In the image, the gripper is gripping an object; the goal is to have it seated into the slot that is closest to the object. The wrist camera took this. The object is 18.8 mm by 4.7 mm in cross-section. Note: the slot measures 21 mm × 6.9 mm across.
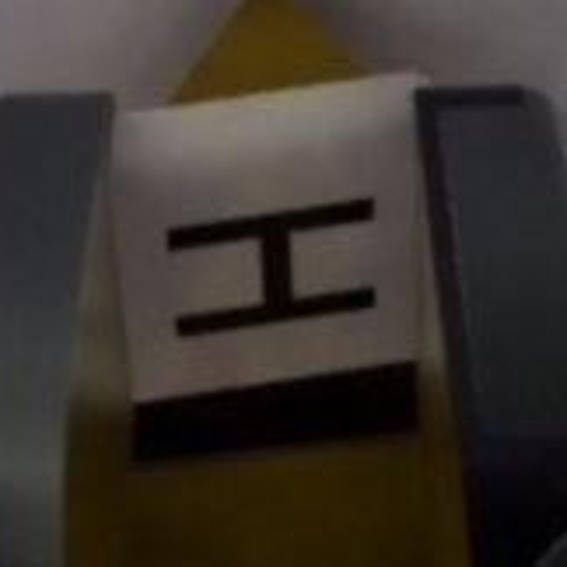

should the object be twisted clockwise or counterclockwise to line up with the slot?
clockwise

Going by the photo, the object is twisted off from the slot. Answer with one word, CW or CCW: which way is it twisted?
CCW

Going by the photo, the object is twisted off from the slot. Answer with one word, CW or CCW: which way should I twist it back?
CW

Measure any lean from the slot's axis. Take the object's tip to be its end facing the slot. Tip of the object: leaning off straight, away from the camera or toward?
Away

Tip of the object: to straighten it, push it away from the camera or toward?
Toward

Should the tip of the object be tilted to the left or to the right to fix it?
The tip should be tilted to the right.
